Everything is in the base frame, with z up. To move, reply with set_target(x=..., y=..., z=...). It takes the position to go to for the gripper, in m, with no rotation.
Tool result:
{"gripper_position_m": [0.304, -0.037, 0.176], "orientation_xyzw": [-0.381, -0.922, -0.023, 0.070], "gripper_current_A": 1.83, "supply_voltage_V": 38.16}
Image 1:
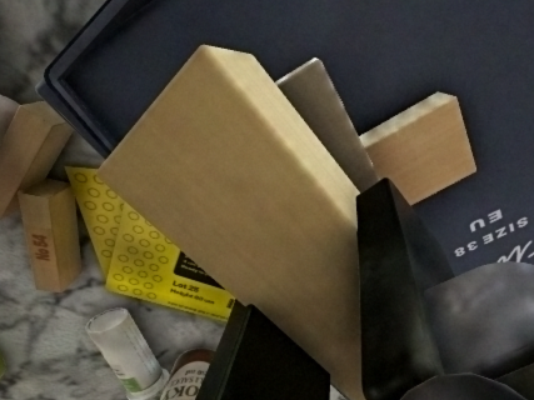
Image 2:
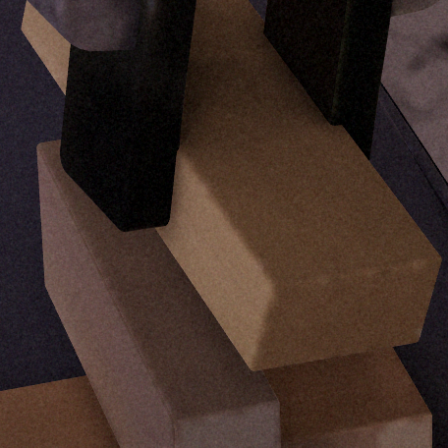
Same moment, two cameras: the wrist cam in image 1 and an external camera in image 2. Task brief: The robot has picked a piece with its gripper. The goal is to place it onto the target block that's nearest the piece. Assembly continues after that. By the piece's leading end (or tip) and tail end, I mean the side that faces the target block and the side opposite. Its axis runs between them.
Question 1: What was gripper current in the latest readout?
1.83 A

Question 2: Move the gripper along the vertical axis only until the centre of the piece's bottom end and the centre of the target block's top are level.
set_target(x=0.304, y=-0.037, z=0.162)

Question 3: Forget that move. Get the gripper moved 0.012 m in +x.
set_target(x=0.316, y=-0.037, z=0.176)
